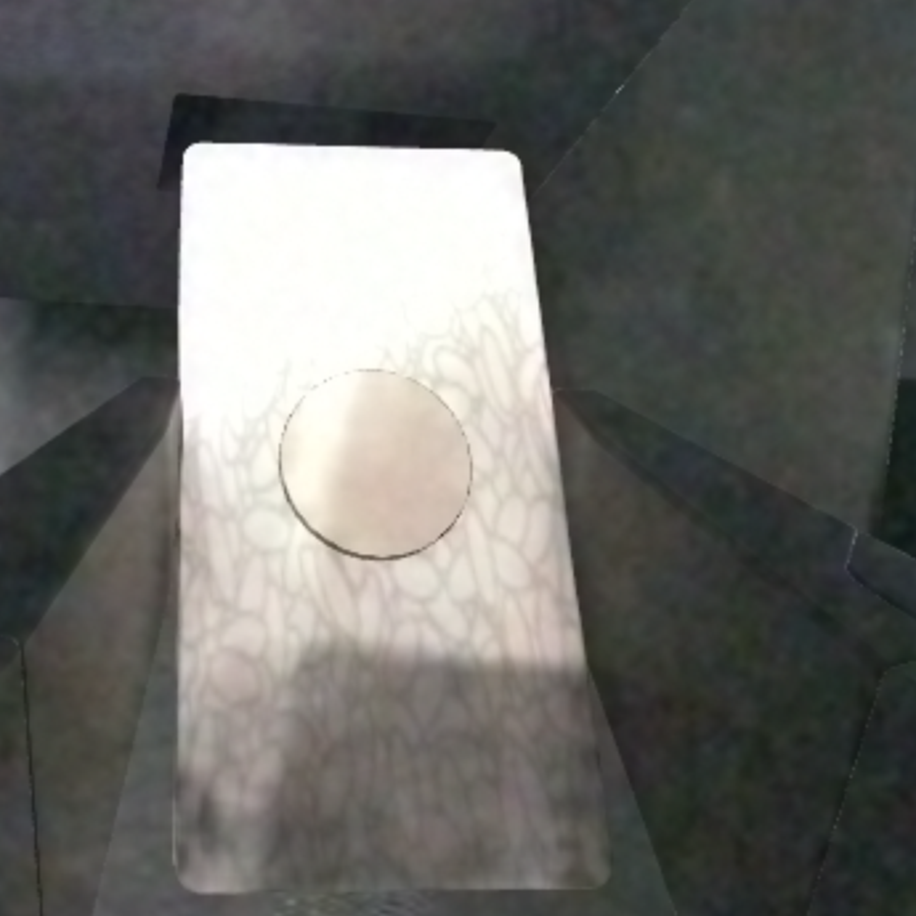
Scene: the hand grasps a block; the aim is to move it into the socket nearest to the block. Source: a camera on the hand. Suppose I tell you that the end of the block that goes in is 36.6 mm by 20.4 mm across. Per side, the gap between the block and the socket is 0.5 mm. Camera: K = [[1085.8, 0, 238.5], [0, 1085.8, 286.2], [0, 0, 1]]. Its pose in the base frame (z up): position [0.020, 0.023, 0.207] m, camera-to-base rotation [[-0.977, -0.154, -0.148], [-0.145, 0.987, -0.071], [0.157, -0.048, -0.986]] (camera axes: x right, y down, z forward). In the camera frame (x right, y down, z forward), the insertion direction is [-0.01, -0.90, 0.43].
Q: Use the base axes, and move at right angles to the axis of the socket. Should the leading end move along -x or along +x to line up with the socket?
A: +x
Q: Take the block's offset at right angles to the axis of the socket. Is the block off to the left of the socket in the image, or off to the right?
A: It's off to the right.
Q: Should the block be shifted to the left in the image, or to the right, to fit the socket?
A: It should be shifted to the left.
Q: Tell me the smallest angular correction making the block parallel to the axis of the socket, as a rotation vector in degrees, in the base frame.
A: [0, 0, 0]
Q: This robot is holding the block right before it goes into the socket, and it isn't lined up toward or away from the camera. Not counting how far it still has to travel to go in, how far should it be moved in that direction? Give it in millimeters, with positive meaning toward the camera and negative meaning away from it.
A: -3.7 mm
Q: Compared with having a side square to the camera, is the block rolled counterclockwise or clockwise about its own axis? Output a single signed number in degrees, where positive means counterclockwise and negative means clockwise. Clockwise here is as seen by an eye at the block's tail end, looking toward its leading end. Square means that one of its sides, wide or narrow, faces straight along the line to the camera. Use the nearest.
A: -10
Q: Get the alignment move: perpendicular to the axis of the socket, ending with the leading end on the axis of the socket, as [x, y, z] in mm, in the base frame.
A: [1.1, 1.7, -3.8]
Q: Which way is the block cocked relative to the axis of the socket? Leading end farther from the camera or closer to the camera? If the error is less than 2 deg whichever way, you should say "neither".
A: neither
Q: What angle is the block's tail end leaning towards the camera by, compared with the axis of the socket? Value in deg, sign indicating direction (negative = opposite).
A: 0
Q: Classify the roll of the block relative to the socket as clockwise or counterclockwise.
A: Counterclockwise
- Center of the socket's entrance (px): (318, 157)
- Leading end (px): (339, 191)
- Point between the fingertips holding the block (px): (345, 432)
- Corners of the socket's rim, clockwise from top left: (175, 93), (498, 122), (438, 211), (156, 190)
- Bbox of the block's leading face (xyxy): [180, 138, 520, 235]
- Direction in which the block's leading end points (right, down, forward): [-0.01, -0.91, 0.42]
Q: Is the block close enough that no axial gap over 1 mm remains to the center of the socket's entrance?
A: No
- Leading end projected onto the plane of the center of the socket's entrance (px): (336, 140)
